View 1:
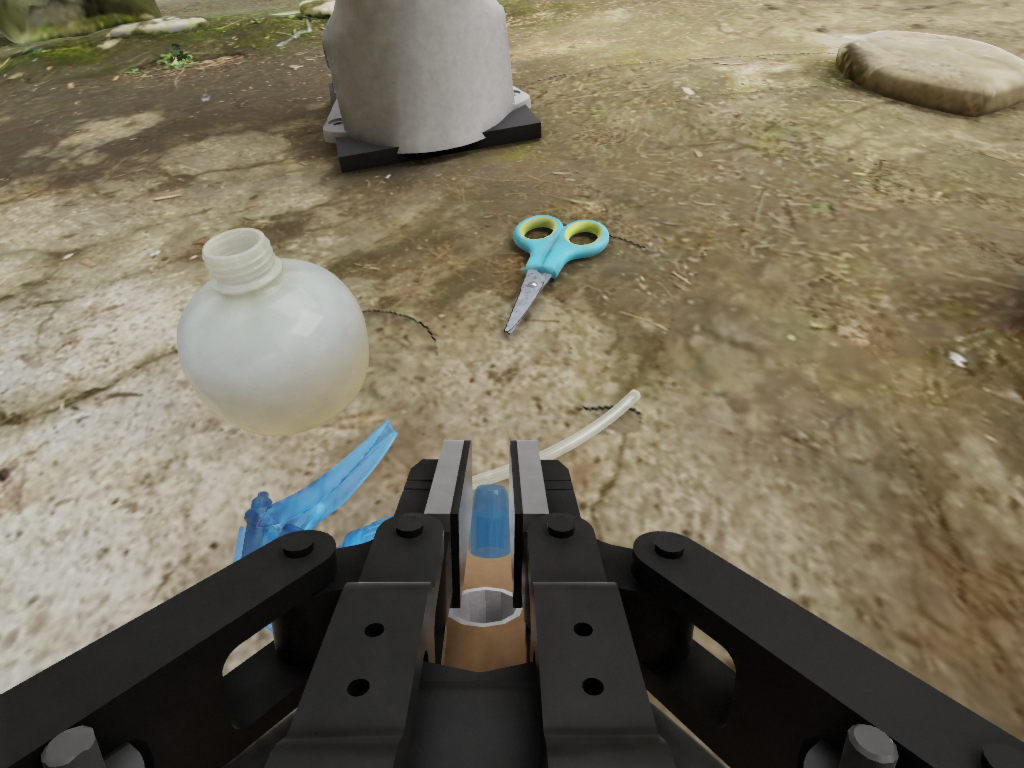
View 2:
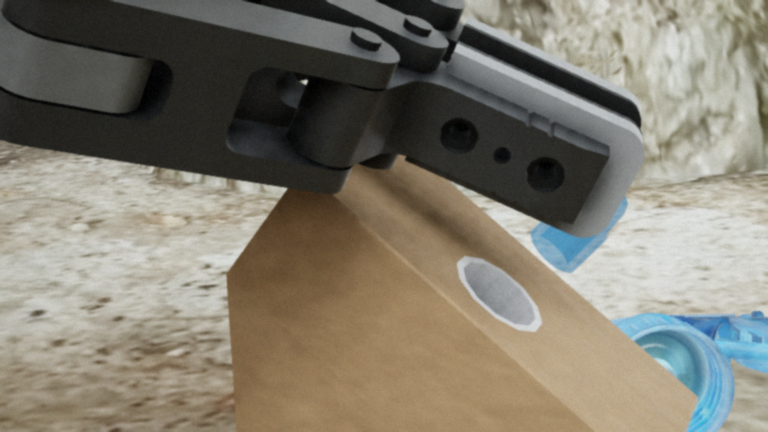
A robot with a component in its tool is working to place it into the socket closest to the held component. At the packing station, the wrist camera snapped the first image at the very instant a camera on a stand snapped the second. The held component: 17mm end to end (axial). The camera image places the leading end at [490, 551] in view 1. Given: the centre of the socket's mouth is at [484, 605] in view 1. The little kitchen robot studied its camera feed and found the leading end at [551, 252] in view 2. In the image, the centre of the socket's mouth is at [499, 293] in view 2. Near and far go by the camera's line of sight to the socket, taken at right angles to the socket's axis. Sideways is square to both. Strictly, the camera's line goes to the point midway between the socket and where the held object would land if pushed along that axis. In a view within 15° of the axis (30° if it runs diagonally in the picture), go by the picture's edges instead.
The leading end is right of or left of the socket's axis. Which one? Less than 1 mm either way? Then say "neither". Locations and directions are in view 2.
right

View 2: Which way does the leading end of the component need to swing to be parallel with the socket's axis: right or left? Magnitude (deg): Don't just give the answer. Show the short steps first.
Leading end at [551, 252]
10 mm back along its center line: [587, 216]
If it were straight, that would be at [584, 214]
The difference has a component of 4.1 px right
At about 5.4 px/mm, that's 4.1 / 5.4 = 0.8 mm
Its rear end leans asin(0.8 / 10) = 5° that way, so its leading end points left
So: 5 degrees right

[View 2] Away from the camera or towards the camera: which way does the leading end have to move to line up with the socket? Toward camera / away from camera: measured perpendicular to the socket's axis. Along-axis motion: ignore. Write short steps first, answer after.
View 2: leading end at [551, 252], socket at [499, 293]
View 1: leading end at [490, 551], socket at [484, 605]
Let g be the gap along the axis, d the offset away from view 2's camera, and s the offset to the right in view 2
s ≈ 2.4 mm
In view 2 it looks 12.4 mm out along the axis: 0.92 g + 0.4 d = 12.4
In view 1 it looks 1.6 mm across the axis (right is positive): -0.96 d + 0.27 s = 1.6
Solving: g = 13.9 mm, d = -1.0 mm
So: away

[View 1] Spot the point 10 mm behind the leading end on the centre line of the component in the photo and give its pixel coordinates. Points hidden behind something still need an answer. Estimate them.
[490, 513]

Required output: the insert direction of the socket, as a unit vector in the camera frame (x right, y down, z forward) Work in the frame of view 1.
[0.00, 0.99, 0.13]

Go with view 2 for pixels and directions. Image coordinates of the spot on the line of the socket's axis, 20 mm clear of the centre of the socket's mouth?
[562, 219]

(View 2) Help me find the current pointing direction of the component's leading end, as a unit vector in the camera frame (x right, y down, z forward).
[-0.61, 0.67, 0.41]

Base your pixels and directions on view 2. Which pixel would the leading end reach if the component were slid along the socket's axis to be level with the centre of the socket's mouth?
[507, 302]

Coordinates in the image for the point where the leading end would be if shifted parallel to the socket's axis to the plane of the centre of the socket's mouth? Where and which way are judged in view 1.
[490, 601]

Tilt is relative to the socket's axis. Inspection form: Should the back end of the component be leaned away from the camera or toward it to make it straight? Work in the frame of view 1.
The back end should be leaned 4° toward the camera.
